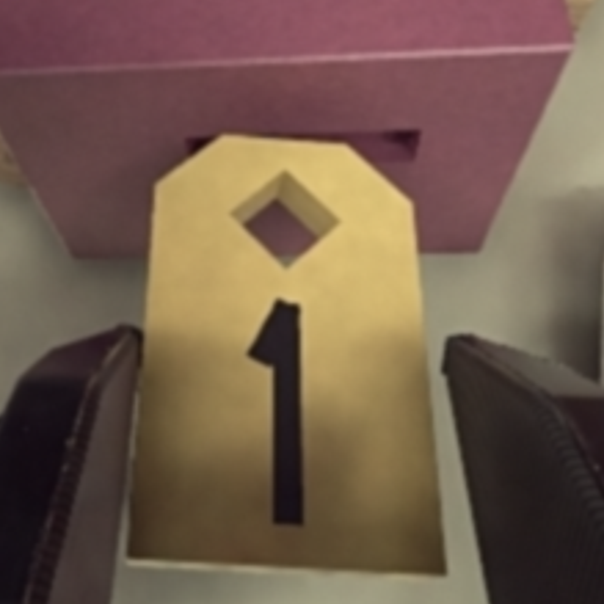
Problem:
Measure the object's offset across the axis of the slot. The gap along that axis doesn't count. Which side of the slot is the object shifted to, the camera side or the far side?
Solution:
The camera side, 10.6 mm.
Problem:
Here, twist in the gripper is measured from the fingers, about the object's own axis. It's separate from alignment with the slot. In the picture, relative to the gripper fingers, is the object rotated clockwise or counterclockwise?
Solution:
It's rotated clockwise.
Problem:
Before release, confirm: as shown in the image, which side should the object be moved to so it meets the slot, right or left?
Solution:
Right
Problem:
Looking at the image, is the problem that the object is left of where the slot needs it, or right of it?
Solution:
It's left of it.
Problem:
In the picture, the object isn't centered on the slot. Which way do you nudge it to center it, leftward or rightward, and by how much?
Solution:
Rightward, 3.2 mm
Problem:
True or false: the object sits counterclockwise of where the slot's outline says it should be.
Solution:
False.
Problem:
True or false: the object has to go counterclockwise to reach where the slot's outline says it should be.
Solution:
True.
